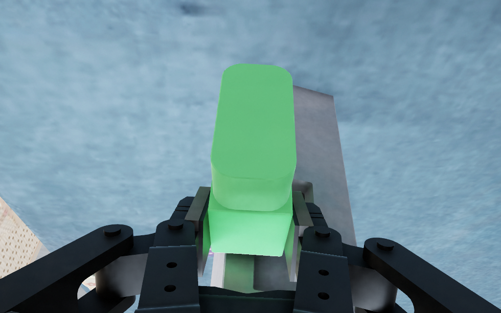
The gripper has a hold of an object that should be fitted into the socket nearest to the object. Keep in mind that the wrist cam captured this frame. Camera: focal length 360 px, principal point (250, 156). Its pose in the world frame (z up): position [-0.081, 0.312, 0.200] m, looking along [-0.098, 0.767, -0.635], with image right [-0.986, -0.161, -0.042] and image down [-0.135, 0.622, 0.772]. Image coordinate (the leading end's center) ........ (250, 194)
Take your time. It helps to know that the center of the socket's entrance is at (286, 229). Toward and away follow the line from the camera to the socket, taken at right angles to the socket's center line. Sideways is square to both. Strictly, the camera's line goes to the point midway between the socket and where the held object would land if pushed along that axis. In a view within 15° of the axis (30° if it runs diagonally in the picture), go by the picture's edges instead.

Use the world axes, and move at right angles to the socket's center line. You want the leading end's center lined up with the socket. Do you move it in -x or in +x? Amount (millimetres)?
-x, 20.8 mm
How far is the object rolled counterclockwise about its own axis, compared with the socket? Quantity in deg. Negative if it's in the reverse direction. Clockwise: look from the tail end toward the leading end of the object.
0
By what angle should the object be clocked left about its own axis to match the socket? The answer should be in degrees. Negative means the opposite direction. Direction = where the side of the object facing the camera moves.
0
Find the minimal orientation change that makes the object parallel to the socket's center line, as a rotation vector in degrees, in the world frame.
[0, 0, -14]
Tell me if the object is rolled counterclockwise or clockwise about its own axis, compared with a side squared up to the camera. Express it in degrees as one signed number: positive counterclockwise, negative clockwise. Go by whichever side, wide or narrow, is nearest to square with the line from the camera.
2
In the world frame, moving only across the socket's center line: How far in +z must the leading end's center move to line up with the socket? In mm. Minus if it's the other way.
12.3
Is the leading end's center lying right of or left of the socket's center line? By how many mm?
Left, 24.3 mm
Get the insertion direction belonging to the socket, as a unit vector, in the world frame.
[0.13, 0.99, 0.00]
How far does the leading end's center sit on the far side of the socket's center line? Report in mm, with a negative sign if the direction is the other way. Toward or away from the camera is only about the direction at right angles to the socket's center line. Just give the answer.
0.8
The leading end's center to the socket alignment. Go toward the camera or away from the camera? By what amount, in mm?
Toward, 0.8 mm
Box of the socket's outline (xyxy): [252, 170, 322, 300]
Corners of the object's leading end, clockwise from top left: (223, 145), (280, 148), (282, 257), (211, 253)
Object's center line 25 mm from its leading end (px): (252, 163)
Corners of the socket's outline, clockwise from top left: (257, 170), (312, 182), (322, 300), (252, 289)
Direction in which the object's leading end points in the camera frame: [-0.05, 0.63, 0.77]
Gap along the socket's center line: 4.9 mm
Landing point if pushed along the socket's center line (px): (247, 199)
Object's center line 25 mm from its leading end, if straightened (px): (266, 165)
